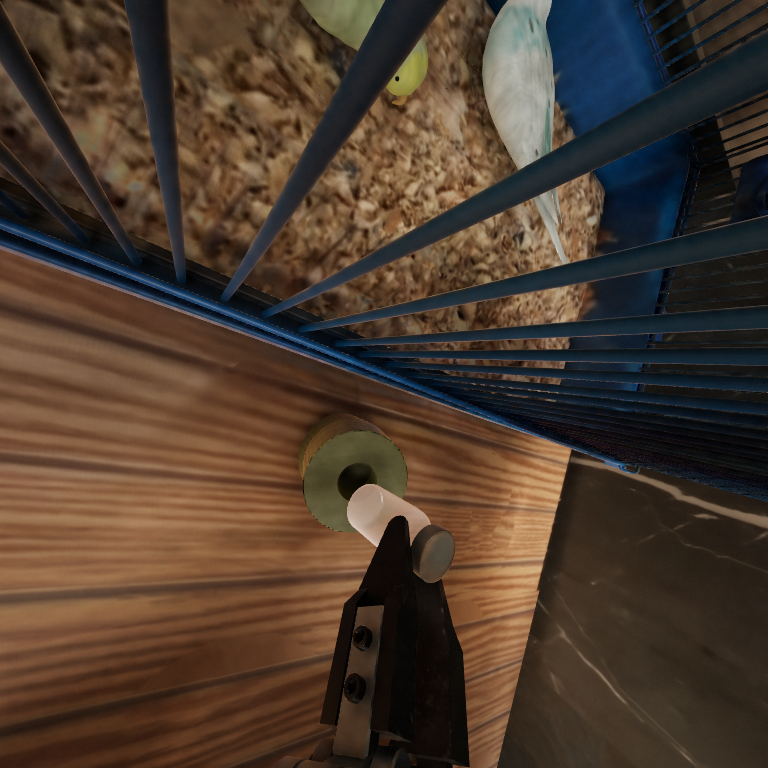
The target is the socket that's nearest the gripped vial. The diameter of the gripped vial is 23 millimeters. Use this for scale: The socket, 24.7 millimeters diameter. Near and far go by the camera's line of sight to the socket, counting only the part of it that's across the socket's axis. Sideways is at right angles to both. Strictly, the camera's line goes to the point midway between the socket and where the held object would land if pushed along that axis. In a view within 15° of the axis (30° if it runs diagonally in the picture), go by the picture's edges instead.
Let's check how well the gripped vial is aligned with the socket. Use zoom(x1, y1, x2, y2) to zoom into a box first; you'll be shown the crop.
zoom(280, 410, 480, 610)
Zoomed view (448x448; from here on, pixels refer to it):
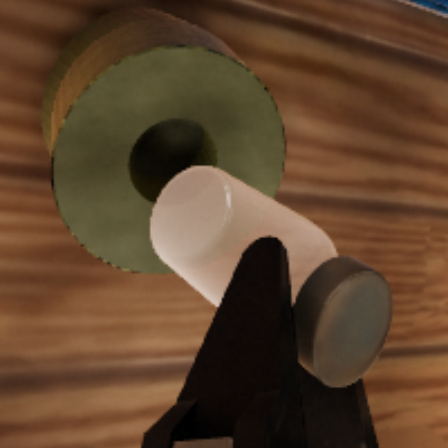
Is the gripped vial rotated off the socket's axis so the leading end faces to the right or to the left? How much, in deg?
left, 21 degrees
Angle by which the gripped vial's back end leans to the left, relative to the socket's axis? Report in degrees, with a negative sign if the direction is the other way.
-21
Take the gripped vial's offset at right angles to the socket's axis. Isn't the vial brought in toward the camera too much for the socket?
Yes
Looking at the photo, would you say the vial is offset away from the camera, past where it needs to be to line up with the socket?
No
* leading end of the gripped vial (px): [190, 213]
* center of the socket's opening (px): [173, 162]
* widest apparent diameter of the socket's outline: 92 px
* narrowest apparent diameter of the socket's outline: 83 px
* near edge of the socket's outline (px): [157, 122]
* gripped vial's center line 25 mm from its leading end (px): [258, 260]
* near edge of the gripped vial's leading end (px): [176, 171]
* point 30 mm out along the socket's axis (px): [195, 215]
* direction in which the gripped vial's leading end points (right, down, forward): [-0.59, -0.06, 0.80]
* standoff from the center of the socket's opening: 31.2 mm
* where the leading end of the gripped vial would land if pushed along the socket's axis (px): [169, 158]
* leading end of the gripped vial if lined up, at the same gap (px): [196, 217]
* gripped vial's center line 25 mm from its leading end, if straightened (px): [215, 275]
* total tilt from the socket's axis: 22 degrees
